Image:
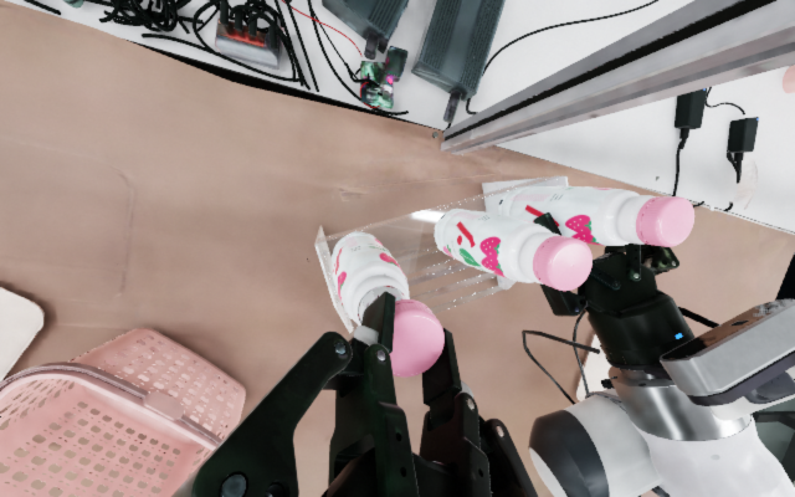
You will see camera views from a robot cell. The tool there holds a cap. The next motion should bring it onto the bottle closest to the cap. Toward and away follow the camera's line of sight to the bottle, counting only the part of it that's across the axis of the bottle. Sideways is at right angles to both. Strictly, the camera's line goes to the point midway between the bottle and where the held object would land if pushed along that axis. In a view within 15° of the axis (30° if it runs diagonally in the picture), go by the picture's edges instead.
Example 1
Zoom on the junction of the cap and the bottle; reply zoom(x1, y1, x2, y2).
zoom(350, 270, 480, 400)
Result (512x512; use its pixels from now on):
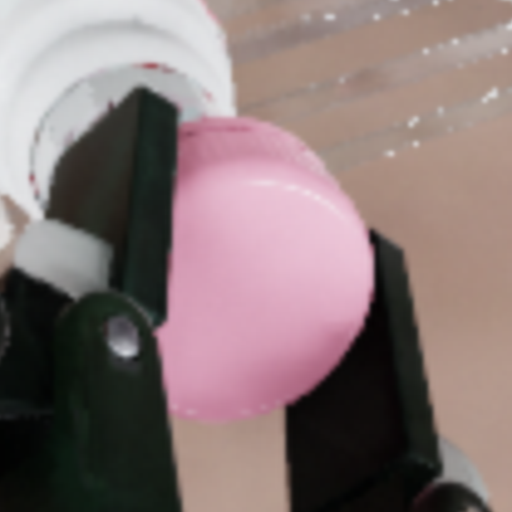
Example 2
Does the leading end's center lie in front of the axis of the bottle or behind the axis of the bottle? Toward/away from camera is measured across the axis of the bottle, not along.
Behind
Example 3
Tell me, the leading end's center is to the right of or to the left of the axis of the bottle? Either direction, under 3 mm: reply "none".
Right
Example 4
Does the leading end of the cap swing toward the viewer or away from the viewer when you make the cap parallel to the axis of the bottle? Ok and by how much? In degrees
2° away
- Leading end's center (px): (211, 241)
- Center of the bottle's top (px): (146, 190)
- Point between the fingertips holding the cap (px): (233, 196)
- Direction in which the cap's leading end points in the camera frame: [-0.23, -0.22, 0.95]
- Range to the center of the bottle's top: 18.5 cm
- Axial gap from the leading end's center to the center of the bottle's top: 17.8 mm
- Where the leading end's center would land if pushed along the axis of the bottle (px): (183, 191)
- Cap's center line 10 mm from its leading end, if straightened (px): (229, 274)
